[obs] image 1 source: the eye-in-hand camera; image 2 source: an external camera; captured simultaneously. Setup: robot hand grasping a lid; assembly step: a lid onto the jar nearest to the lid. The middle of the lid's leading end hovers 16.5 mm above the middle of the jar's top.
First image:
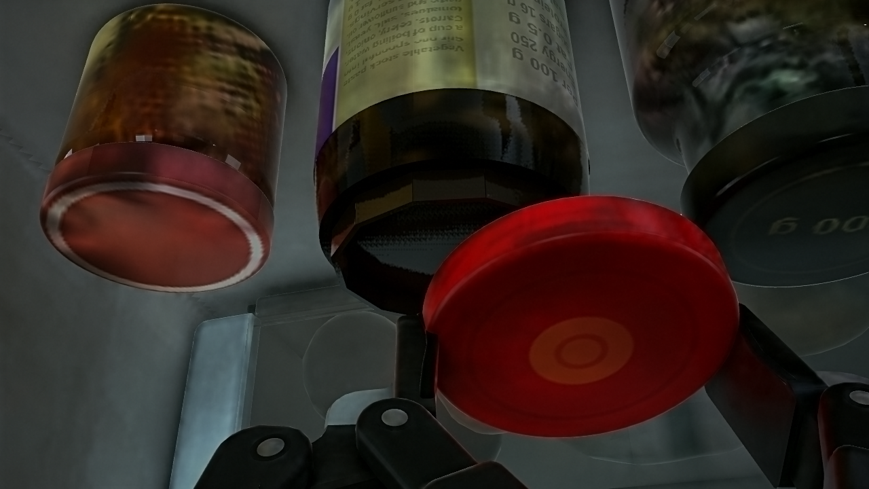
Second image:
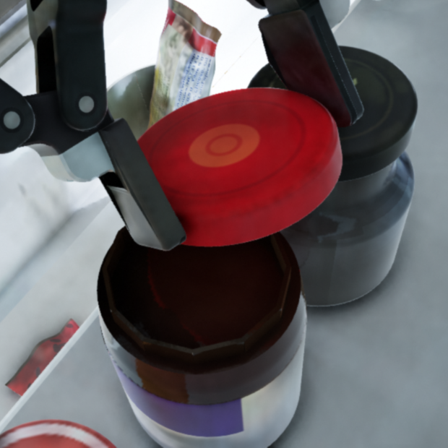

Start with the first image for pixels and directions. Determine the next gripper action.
Swing the lid's rear end 3° left and 16° away from the camera, pivoting on its leading end. Shift the lid 25.4 mm left and 5.8 mm away from the camera. Then guide it straight on.
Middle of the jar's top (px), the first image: (454,268)
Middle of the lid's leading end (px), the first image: (572,312)
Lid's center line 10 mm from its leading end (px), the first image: (580,348)
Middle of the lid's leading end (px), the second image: (231,173)
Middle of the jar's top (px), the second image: (193,267)
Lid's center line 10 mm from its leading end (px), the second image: (224,147)
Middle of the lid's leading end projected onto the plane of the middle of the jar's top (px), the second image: (233,206)
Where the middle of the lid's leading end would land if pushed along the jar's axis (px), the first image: (563,246)
